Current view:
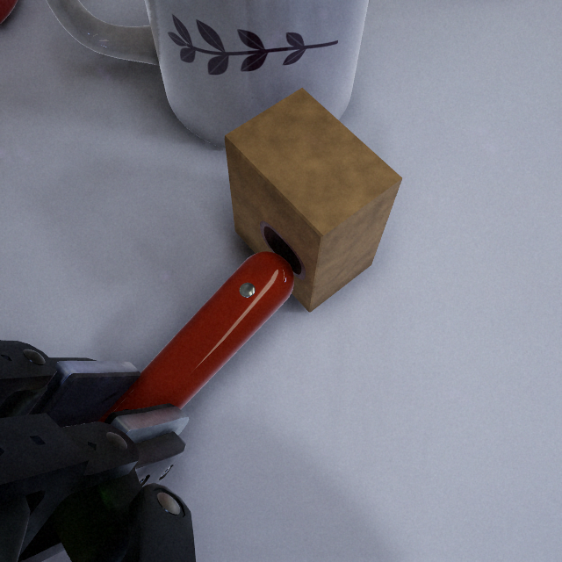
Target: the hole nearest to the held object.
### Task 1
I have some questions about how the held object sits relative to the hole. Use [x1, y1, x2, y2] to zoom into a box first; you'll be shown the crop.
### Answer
[60, 170, 360, 470]
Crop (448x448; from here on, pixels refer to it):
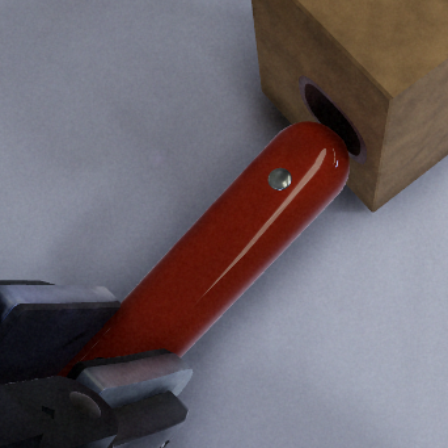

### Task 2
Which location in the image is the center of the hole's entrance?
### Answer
[332, 120]

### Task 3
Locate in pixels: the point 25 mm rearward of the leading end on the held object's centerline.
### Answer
[256, 219]

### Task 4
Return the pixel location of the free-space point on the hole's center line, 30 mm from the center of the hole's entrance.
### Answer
[219, 201]

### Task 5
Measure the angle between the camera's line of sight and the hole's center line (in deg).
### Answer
71

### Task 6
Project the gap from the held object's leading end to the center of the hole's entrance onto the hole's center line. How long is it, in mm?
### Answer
1.7 mm

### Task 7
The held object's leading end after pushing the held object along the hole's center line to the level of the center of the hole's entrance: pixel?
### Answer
[341, 130]

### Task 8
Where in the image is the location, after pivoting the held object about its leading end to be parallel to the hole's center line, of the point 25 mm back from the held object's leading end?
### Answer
[242, 203]

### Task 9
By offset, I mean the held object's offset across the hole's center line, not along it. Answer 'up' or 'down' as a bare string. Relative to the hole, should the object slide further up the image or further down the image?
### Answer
up

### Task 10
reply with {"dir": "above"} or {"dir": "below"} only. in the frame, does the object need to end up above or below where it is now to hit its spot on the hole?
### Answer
{"dir": "above"}

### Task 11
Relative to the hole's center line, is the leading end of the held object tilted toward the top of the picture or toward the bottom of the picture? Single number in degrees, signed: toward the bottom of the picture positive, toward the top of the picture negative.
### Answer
-10
